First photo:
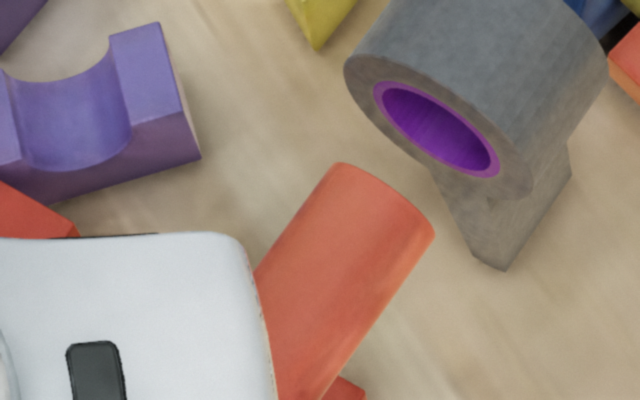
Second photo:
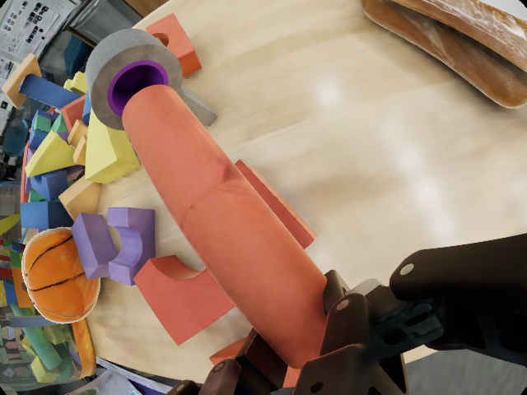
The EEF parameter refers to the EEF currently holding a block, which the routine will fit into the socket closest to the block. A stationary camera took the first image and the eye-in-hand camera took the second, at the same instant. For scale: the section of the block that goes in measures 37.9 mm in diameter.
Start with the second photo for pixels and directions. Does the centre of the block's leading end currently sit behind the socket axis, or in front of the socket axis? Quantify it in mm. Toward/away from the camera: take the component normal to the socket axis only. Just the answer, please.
0 mm

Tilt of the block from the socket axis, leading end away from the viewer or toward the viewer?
toward

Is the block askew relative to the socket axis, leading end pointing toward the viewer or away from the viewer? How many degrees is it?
toward, 4 deg
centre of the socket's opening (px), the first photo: [435, 130]
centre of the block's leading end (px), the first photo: [384, 200]
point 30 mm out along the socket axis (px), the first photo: [380, 207]
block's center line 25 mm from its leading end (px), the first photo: [335, 267]
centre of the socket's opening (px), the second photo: [138, 90]
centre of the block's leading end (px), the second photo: [150, 111]
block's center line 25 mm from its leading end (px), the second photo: [166, 137]
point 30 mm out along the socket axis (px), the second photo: [152, 113]
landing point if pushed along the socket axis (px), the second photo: [138, 90]
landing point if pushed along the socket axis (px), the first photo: [435, 129]
